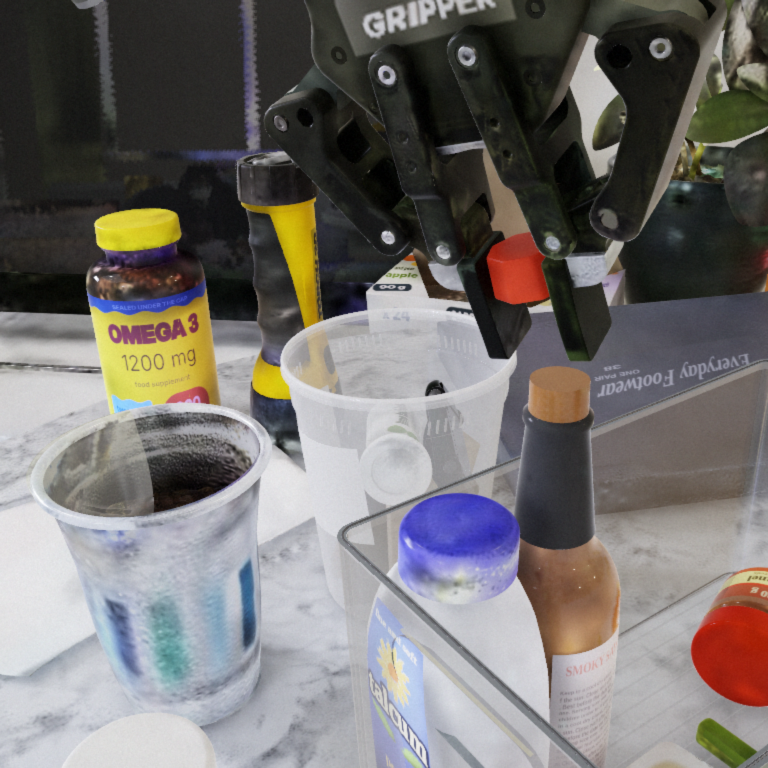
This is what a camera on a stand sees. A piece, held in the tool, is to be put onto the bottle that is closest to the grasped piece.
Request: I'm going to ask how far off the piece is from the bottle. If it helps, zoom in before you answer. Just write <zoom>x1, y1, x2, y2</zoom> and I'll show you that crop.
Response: <zoom>390, 220, 650, 480</zoom>
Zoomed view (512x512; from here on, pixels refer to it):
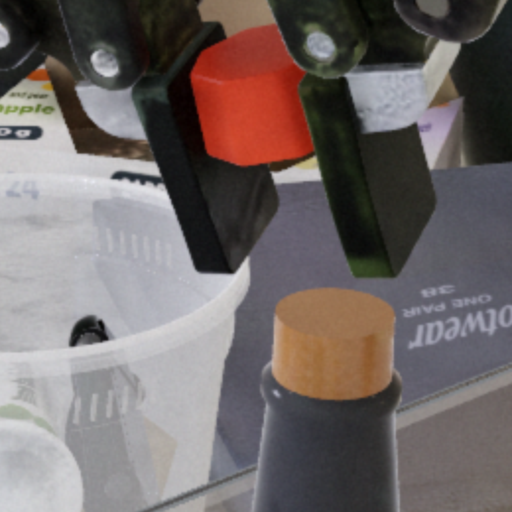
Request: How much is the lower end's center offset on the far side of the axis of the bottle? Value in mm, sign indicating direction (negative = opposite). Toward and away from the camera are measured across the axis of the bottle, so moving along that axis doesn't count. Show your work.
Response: Lower end at (282, 130), bottle at (334, 312)
Gap along the axis ≈ 34.6 mm
Pushed straight on, it lands at (274, 326)
Its miss has a component of 16.4 px to the near side
Scale that way ≈ 2.51 px/mm
Offset = 16.4 / 2.51 = 6.5 mm
Answer: -6.5
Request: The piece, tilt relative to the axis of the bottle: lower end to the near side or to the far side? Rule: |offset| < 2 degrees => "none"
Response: far side
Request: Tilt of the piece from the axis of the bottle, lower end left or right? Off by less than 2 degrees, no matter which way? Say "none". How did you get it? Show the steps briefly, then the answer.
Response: Lower end at (282, 130)
10 mm back along its center line: (267, 73)
If it were straight, that would be at (284, 70)
The difference has a component of 16.5 px left
At about 6.44 px/mm, that's 16.5 / 6.44 = 2.6 mm
Its tail end leans asin(2.6 / 10) = 15° that way, so its lower end points right
Answer: right
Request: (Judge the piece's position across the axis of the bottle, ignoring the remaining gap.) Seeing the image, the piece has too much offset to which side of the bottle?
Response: The left
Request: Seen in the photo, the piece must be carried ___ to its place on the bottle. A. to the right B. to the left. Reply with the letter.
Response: A
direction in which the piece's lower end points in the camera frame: [0.30, 0.85, 0.43]
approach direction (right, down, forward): [0.04, 0.90, 0.43]
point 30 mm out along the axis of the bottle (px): (343, 145)
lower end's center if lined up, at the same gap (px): (345, 118)
